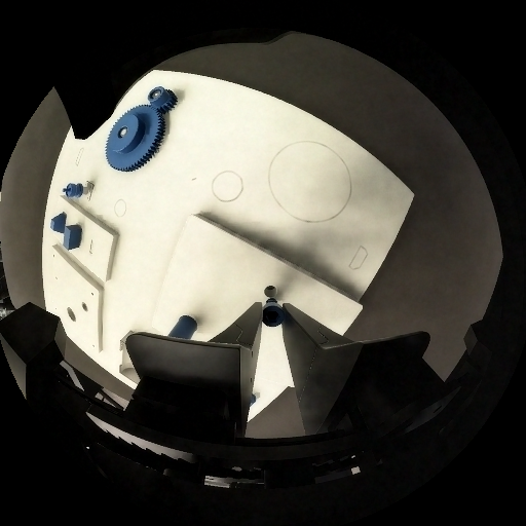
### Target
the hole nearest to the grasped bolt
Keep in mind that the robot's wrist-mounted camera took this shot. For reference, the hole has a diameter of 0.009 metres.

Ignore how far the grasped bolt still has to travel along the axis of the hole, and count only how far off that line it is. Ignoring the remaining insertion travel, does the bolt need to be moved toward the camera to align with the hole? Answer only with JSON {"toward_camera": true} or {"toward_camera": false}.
{"toward_camera": true}

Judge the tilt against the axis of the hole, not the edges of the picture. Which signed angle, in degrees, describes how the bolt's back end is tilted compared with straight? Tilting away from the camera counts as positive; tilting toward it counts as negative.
-11°
